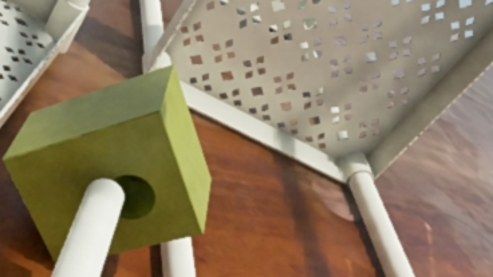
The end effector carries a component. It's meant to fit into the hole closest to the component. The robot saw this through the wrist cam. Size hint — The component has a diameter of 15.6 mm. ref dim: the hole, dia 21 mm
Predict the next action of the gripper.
Move the component 10 mm right and 2 mm away from the camera. Then push it straight in.
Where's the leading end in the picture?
(105, 195)
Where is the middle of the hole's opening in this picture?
(129, 197)
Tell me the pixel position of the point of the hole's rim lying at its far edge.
(122, 218)
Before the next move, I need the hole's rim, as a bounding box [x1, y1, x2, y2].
[104, 174, 155, 219]
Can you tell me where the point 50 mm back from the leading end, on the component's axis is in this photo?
(79, 267)
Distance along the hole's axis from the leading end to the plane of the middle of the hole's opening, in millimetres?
8 mm
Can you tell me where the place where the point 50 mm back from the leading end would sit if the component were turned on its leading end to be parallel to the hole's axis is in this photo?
(79, 268)
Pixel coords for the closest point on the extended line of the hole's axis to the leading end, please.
(126, 207)
